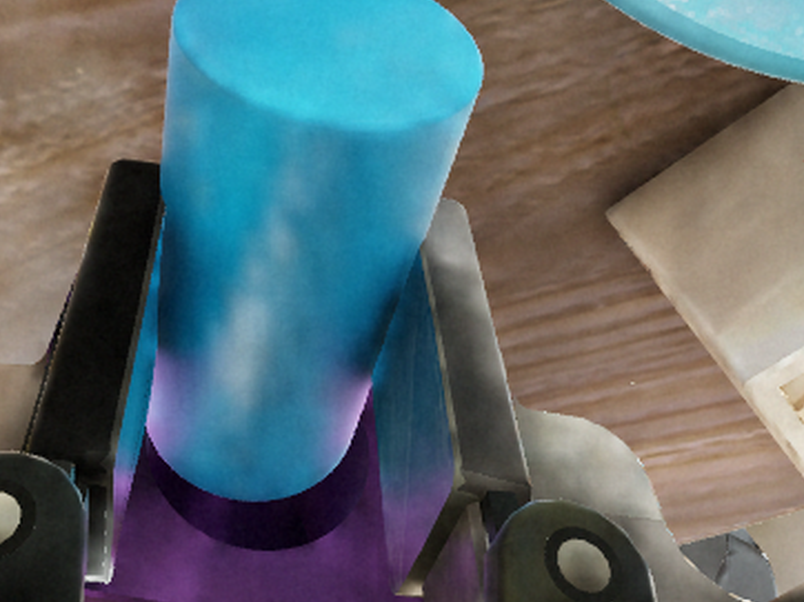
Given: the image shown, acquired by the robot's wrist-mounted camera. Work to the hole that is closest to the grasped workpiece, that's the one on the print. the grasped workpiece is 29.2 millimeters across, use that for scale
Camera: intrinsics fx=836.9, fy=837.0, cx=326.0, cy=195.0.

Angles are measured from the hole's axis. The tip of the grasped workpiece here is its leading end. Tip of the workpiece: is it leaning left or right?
Right.
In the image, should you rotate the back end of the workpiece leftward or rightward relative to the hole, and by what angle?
Rightward, 4°
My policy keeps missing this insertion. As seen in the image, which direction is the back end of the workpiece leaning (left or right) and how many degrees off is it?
Left, 4 degrees
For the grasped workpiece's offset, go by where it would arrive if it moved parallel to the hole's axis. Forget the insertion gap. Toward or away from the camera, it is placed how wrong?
Too far away from the camera
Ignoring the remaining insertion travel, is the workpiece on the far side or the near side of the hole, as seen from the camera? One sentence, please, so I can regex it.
It is on the far side.
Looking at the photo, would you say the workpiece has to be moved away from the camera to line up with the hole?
No
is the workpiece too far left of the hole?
yes
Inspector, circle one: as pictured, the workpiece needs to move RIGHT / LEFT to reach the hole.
Right
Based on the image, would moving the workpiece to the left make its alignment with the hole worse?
Yes
